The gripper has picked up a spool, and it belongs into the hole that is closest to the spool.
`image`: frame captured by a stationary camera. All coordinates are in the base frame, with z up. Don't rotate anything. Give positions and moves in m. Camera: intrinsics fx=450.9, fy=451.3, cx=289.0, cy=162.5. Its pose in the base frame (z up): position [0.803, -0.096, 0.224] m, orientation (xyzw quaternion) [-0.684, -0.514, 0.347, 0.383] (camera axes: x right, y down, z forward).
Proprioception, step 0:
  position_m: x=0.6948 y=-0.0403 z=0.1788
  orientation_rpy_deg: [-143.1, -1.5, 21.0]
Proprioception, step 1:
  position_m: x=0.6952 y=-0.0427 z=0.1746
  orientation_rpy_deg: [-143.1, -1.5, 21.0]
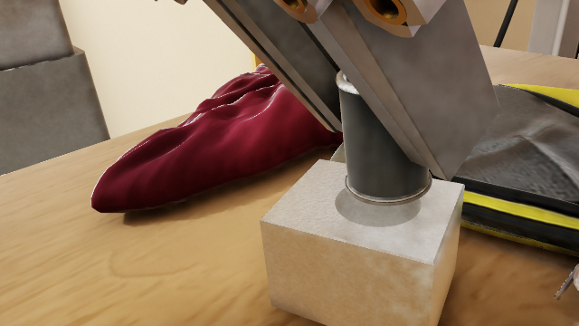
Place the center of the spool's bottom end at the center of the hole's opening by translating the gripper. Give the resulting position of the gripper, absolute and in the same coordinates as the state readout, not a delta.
x=0.6916 y=-0.0443 z=0.1654

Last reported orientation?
[-143.1, -1.5, 21.0]

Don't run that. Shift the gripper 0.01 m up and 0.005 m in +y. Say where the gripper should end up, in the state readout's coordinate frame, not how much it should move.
x=0.6952 y=-0.0377 z=0.1846
